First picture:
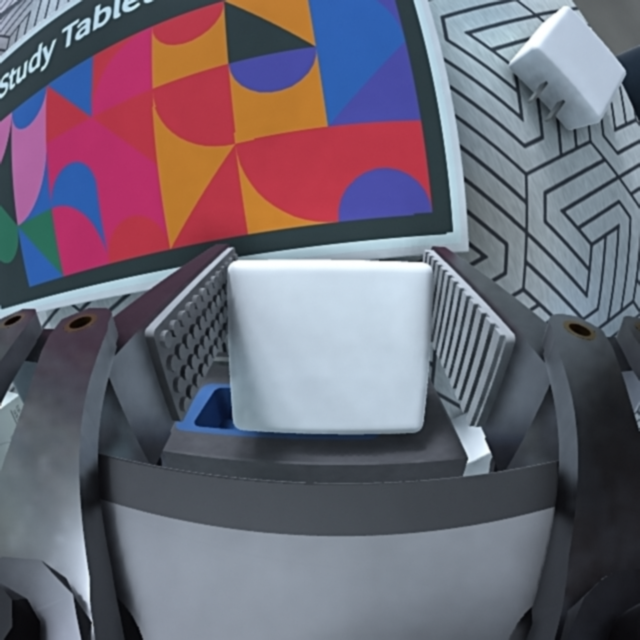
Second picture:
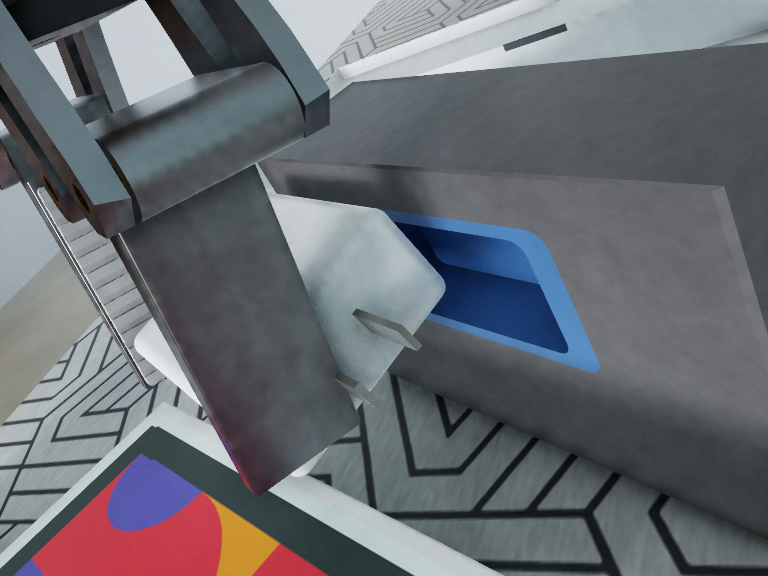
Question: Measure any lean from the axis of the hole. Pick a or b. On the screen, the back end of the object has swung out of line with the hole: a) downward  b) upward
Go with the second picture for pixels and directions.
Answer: a
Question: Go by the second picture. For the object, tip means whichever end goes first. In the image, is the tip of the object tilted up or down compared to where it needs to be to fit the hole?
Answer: up
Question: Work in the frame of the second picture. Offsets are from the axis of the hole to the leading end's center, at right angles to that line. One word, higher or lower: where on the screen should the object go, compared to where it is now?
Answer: lower
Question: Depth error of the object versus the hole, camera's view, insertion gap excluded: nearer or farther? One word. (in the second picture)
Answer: farther
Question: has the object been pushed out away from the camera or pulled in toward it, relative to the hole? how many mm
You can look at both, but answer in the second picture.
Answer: pushed out away from the camera, 9.9 mm
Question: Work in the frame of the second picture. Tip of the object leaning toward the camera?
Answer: Yes
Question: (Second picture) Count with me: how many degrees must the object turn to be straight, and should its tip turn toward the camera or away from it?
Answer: 7 degrees, away from the camera.
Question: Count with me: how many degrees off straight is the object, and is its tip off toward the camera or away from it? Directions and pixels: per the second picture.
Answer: 7 degrees, toward the camera.
